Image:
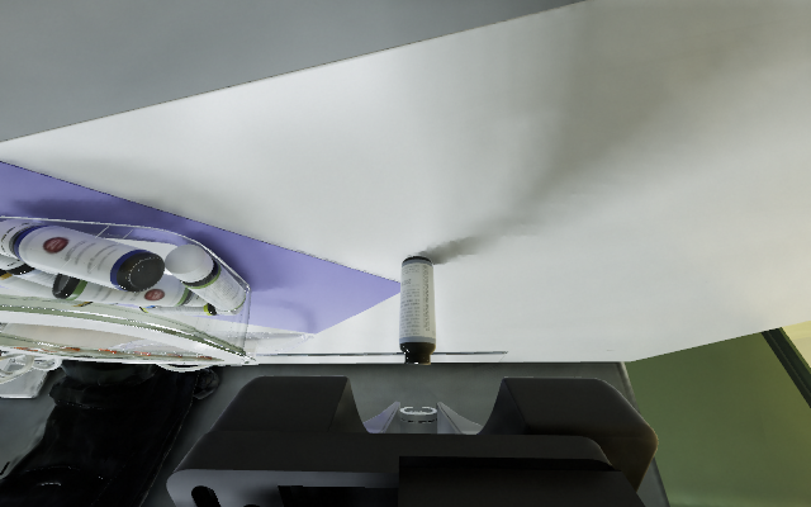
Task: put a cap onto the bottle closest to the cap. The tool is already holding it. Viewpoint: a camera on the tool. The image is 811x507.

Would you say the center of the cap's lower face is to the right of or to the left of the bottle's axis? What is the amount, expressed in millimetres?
0 mm

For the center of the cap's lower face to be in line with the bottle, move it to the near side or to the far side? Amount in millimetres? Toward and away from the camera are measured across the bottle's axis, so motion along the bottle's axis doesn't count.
Unclear from this view: probably between 5 mm to the near side and 22 mm to the far side. I'd look again from closer, or from another side.

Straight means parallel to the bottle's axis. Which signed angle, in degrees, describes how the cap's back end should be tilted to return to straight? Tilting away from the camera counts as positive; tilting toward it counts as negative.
-9°

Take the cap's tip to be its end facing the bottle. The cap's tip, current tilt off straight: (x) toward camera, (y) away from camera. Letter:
x

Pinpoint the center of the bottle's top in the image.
(417, 363)

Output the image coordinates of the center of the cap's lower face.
(418, 410)

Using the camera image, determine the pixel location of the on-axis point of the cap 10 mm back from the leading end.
(418, 431)

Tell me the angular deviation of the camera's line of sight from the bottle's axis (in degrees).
84 degrees

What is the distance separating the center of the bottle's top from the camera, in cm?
17.1 cm

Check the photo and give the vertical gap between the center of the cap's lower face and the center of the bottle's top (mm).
24 mm

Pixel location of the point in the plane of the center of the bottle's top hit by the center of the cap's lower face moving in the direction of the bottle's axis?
(418, 363)

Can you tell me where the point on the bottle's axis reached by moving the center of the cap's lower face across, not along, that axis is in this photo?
(417, 410)
